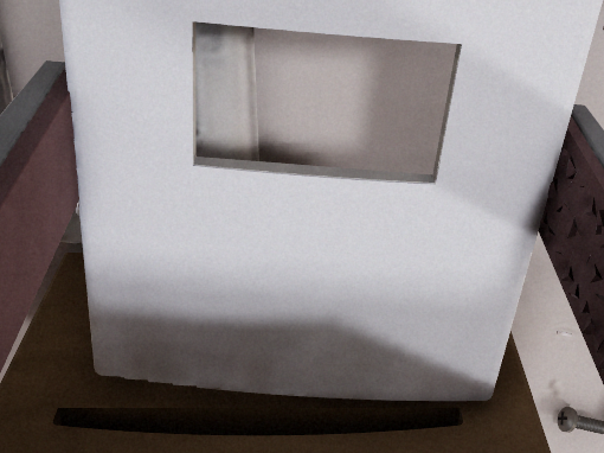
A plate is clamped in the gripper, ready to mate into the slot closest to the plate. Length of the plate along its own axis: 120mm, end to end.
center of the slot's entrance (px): (257, 421)
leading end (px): (294, 387)
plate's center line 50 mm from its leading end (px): (315, 159)
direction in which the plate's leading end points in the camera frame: [-0.08, 0.83, 0.56]
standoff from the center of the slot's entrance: 0.36 cm
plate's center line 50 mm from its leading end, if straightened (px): (288, 159)
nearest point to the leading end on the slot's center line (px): (256, 408)
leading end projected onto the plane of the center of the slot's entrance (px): (295, 400)
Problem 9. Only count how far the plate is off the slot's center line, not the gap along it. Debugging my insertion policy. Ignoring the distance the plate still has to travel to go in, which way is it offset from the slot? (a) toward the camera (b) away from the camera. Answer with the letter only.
b
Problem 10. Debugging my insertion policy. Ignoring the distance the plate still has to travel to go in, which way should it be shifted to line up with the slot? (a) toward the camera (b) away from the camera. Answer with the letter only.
a
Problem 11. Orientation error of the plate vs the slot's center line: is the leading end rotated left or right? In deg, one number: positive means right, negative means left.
-5
